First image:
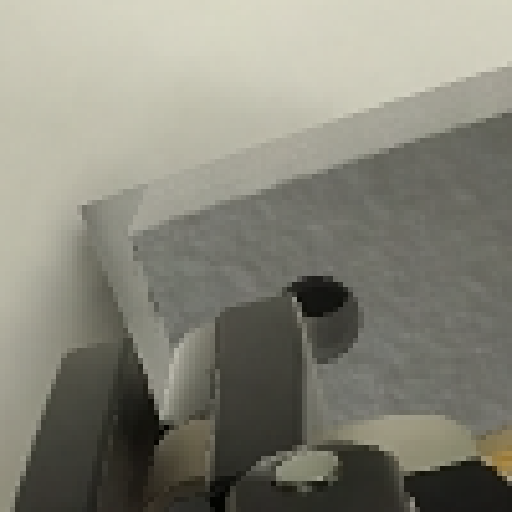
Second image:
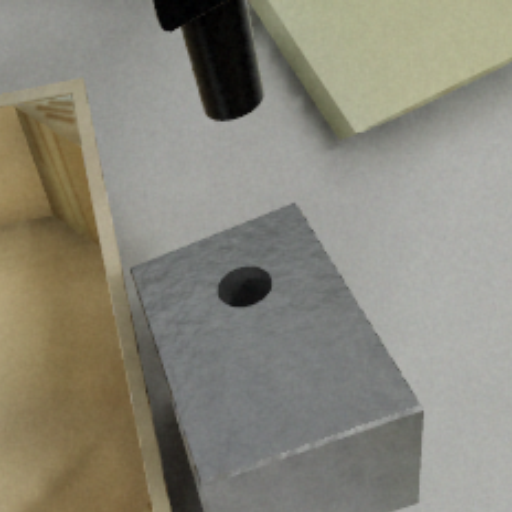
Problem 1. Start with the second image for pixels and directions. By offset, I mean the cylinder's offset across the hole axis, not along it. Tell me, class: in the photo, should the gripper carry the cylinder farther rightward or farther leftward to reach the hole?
It should carry it farther leftward.
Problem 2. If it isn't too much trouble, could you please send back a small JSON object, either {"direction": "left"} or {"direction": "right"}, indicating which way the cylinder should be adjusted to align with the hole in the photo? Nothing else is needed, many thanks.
{"direction": "left"}
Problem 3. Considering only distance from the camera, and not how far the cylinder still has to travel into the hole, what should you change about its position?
Move it closer to the camera
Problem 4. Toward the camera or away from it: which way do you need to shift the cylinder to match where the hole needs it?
Toward
